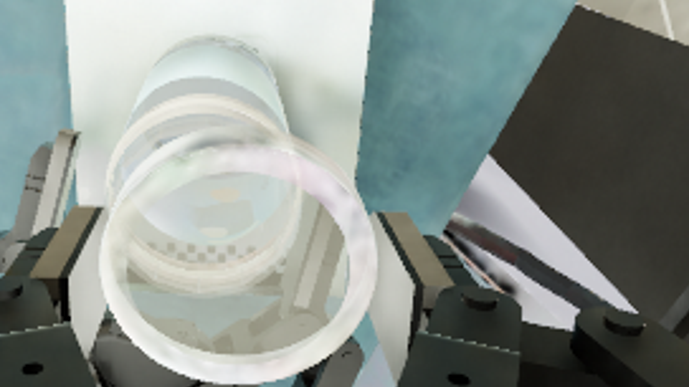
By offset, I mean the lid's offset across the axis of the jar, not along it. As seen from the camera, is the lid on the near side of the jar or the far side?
near
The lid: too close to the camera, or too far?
Too close
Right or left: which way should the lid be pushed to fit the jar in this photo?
It should be pushed to the left.
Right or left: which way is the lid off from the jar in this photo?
It's off to the right.
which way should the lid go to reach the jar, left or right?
left
